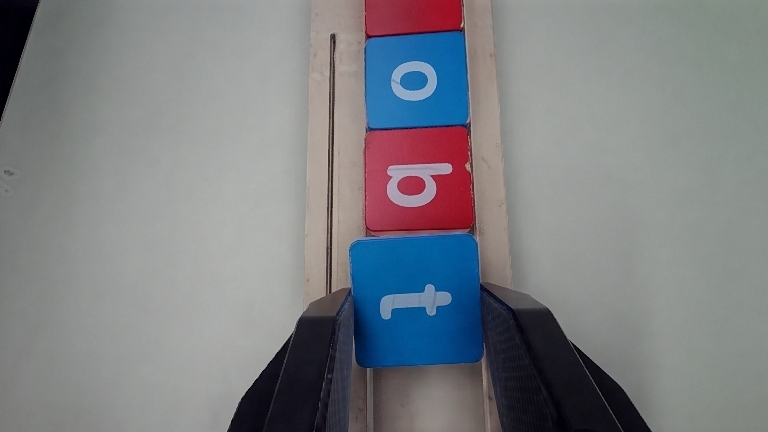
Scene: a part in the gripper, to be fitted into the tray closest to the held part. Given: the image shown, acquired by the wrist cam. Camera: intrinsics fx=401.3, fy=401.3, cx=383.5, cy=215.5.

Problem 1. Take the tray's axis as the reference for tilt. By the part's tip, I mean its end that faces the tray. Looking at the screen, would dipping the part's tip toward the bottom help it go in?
Yes
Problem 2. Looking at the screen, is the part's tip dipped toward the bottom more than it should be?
No
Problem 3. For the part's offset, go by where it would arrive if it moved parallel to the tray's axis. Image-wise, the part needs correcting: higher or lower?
Lower
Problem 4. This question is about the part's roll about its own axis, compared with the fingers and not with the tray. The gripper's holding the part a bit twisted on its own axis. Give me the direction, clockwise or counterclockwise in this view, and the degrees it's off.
Counterclockwise, 2°
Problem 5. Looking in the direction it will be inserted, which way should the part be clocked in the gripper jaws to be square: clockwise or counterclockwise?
Clockwise
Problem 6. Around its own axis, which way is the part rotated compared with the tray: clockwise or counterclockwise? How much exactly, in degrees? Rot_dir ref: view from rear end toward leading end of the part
Counterclockwise, 2 degrees
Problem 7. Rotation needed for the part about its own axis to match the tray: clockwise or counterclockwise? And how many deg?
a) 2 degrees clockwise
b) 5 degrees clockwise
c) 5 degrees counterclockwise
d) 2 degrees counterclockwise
a
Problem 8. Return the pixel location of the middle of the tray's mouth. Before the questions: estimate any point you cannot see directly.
[424, 344]
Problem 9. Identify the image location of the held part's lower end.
[414, 293]
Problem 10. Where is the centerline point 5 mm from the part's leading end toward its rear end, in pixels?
[415, 297]
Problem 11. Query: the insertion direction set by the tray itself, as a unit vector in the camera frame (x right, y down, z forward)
[0.10, 0.19, 0.98]
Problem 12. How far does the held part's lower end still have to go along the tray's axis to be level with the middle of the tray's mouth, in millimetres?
Unclear from nearly end-on: probably 8 to 21 mm. A side view would help.
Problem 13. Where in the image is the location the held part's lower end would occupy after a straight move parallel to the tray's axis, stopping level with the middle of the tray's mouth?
[415, 293]
